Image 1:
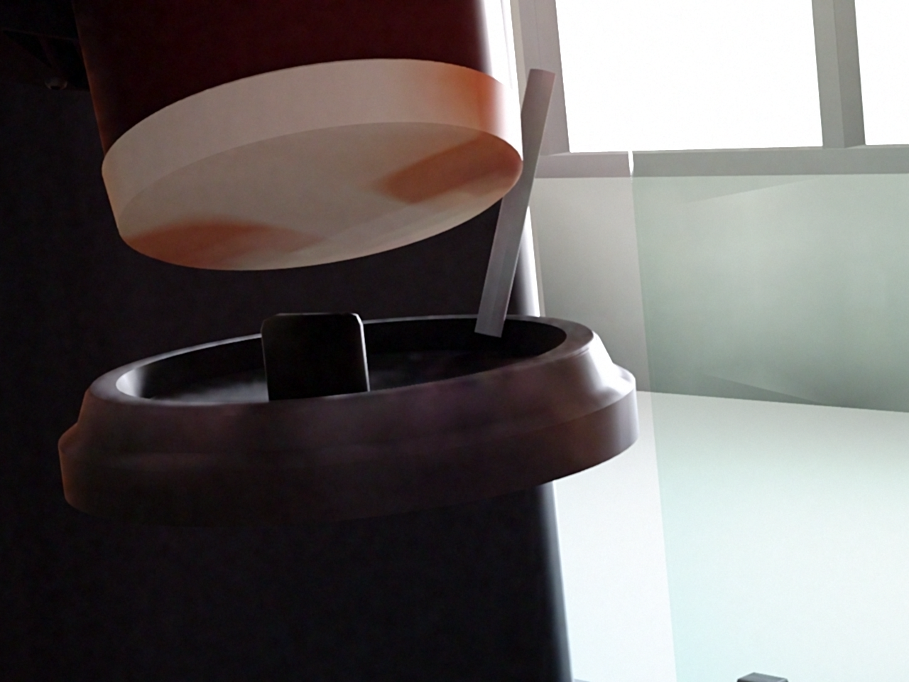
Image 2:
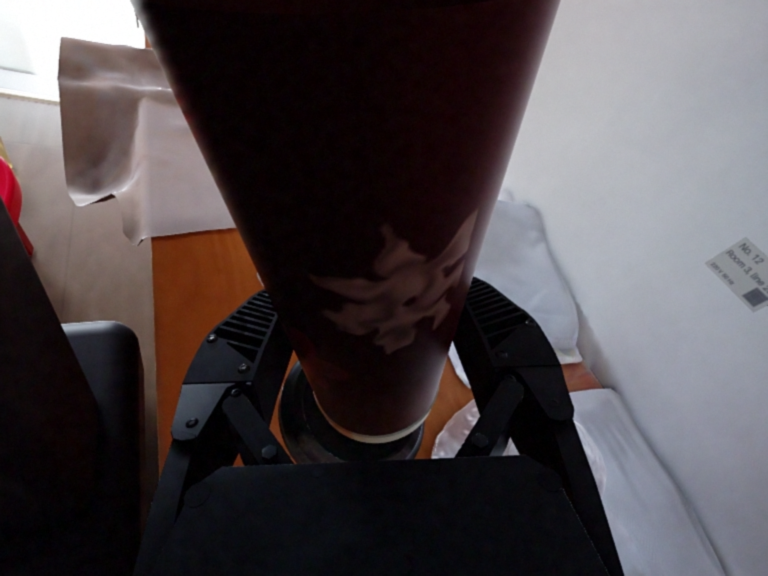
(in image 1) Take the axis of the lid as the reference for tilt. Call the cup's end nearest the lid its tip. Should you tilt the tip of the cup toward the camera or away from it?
away

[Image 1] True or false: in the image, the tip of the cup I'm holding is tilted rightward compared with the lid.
True

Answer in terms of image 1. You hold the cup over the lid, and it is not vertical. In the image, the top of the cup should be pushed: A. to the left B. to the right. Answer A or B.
B

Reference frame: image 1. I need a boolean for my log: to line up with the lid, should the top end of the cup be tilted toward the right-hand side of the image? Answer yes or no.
yes
